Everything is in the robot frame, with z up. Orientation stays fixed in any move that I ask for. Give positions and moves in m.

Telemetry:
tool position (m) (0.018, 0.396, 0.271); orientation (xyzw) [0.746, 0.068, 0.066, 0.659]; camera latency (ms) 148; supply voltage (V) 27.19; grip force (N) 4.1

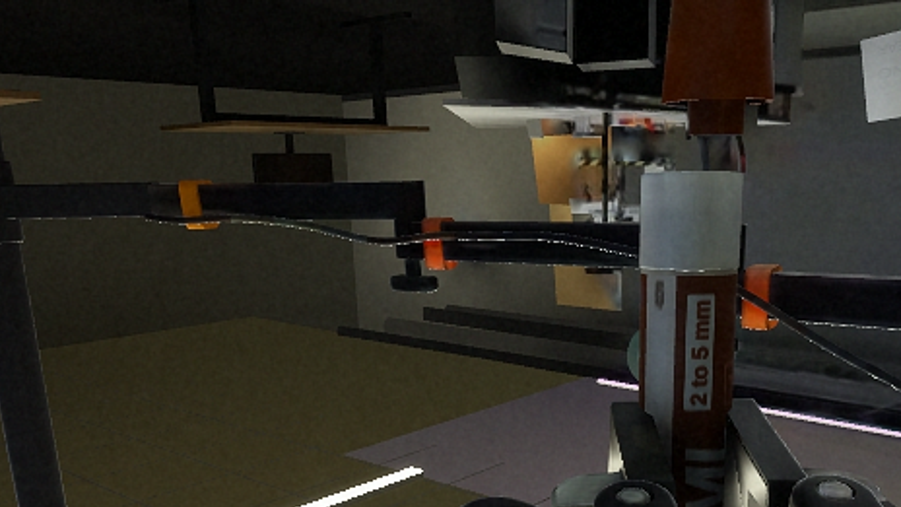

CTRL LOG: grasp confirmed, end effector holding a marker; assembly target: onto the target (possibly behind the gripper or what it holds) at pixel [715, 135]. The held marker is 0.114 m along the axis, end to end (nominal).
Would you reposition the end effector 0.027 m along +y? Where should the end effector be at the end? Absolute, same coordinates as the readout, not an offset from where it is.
(0.018, 0.423, 0.271)
